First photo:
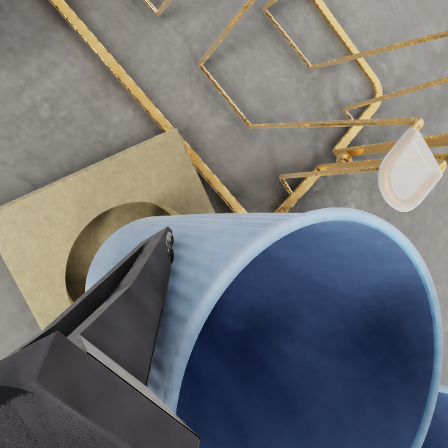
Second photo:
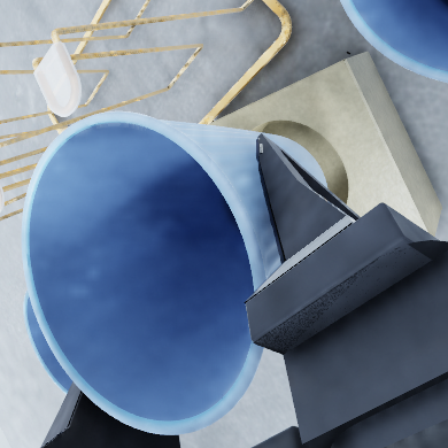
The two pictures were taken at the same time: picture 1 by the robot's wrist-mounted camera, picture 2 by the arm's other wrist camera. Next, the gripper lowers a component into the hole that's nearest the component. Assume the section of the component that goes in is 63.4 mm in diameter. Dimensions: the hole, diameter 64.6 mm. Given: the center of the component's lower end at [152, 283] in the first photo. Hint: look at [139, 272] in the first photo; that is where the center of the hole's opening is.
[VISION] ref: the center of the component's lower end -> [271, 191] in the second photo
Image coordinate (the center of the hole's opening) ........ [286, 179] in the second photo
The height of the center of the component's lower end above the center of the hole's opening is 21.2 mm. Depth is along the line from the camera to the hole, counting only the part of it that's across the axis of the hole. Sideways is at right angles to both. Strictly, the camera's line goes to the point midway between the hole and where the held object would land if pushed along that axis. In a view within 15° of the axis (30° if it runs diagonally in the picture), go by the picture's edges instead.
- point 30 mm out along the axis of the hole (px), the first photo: [153, 285]
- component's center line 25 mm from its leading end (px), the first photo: [177, 298]
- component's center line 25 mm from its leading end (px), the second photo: [249, 202]
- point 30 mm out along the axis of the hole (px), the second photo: [261, 200]
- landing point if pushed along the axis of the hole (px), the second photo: [288, 177]
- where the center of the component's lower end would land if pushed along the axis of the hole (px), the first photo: [142, 274]

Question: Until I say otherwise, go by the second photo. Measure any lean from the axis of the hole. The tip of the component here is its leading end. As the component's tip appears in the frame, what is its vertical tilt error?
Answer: Tip tilted down

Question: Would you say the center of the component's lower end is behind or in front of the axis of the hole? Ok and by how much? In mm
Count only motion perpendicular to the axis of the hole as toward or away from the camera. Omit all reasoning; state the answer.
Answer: in front, 2 mm

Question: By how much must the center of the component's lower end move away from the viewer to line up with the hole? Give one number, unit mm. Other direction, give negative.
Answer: 2

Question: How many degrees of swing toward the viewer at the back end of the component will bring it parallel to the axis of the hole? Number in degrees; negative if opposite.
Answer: -9.4

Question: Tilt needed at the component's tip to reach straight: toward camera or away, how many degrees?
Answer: Toward, 9.4°

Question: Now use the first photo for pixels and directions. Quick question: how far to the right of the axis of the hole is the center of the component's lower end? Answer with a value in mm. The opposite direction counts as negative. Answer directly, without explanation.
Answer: 1

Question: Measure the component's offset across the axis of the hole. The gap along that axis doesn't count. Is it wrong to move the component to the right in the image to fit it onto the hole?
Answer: Yes
